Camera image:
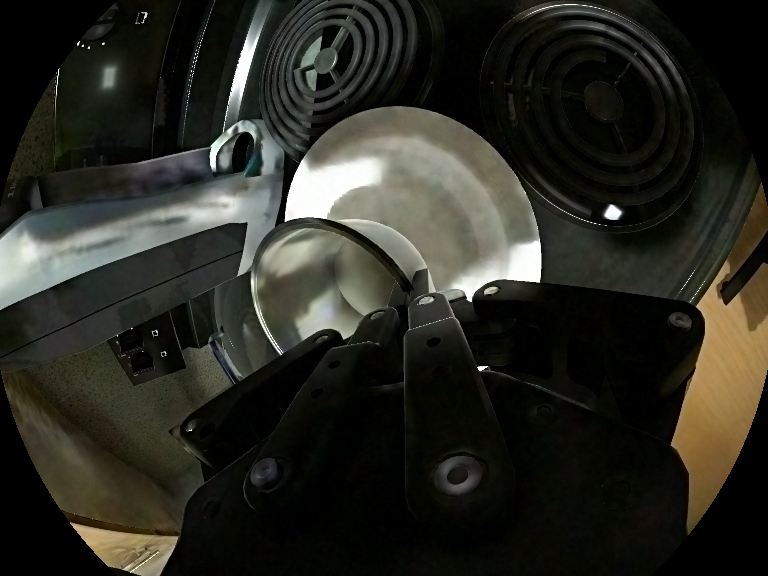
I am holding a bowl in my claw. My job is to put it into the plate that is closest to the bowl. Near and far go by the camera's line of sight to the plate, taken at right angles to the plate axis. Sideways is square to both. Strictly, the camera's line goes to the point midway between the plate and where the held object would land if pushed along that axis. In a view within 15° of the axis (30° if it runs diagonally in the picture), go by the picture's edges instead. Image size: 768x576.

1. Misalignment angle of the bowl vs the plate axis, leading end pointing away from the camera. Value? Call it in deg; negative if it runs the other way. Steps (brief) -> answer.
If it were straight, the bowl would be seen about 39° from end-on
It's seen about 35° from end-on
Its tail end leans 39 - 35 = 4° nearer to the camera, so its leading end points further from the camera
So: 4
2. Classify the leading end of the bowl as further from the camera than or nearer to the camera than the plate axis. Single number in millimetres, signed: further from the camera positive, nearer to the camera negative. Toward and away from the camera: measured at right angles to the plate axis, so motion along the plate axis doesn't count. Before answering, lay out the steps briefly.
Leading end at [376, 278], plate at [379, 260]
Gap along the axis ≈ 36.0 mm
Pushed straight in, it lands at [402, 262]
Its miss has a component of 18.6 px nearer to the camera
Scale that way ≈ 1.07 px/mm
Offset = 18.6 / 1.07 = 17.4 mm
So: -17.4
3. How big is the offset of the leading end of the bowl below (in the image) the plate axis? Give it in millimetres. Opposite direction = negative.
10.3
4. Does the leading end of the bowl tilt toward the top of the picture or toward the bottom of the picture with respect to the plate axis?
Up
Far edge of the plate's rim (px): [312, 300]
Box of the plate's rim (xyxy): [293, 129, 511, 366]
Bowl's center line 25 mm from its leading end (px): [357, 295]
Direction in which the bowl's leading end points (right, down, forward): [0.41, -0.41, 0.82]
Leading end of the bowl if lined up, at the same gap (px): [351, 275]
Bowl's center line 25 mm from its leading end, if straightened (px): [353, 293]
